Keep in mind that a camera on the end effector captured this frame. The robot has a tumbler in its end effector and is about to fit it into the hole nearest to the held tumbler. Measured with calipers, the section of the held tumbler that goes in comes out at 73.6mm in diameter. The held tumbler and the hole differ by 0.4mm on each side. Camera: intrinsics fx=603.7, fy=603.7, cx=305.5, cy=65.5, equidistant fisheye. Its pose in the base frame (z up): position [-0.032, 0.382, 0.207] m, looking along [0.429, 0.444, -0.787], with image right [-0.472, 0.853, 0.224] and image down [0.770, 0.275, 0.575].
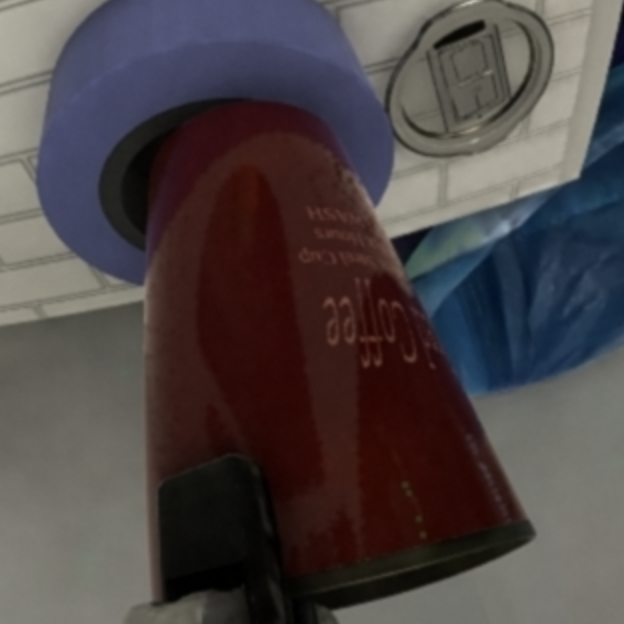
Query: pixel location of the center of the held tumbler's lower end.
(248, 175)

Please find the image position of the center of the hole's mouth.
(220, 192)

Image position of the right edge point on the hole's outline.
(317, 174)

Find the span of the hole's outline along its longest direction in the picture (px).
197

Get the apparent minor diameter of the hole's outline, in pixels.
134

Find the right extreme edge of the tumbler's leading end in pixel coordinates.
(343, 157)

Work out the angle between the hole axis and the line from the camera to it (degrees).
48

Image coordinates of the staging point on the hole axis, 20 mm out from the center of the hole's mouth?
(227, 234)

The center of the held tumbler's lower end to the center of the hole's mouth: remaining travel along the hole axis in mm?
6 mm

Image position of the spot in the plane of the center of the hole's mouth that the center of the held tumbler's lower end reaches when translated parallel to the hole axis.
(245, 164)

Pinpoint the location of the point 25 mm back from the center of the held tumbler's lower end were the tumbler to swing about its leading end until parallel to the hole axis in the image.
(260, 230)

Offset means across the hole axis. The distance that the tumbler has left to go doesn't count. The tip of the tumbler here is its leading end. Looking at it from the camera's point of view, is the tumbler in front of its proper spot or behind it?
front

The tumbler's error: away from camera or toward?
Toward the camera.

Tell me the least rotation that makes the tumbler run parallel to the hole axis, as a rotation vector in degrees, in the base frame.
[-1, 0, 0]

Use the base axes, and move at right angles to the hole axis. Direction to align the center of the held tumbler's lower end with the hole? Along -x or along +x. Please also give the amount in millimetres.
16 mm +x

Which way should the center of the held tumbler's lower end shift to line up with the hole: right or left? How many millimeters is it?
11 mm left

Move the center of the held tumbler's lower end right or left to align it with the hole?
Left

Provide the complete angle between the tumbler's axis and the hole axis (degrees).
1
